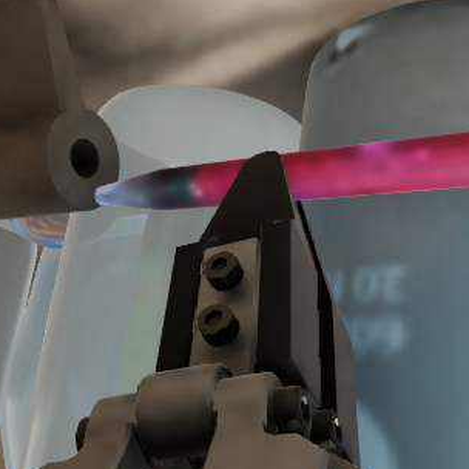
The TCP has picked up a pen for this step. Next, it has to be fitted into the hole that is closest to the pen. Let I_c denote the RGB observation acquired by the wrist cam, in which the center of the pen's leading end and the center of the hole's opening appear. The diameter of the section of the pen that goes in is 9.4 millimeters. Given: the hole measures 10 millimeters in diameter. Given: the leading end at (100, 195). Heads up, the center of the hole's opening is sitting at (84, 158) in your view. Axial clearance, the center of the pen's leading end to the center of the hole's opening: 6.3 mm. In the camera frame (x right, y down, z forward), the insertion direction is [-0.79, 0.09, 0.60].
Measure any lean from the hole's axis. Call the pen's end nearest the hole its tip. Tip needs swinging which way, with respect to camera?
Away from the camera.
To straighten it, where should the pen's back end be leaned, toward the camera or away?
It should be leaned toward the camera.
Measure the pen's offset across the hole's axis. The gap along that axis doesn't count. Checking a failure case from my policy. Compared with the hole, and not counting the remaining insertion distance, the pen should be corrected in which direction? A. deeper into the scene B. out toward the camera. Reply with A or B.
A
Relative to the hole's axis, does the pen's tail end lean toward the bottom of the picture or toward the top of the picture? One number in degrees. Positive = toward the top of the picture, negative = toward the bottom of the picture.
-1
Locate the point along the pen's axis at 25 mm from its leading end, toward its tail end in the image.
(188, 187)
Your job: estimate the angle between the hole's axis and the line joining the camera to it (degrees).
46°
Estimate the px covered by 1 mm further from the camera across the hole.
2.8
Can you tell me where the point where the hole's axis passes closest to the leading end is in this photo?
(103, 155)
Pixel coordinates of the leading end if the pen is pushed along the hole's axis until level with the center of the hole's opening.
(82, 198)
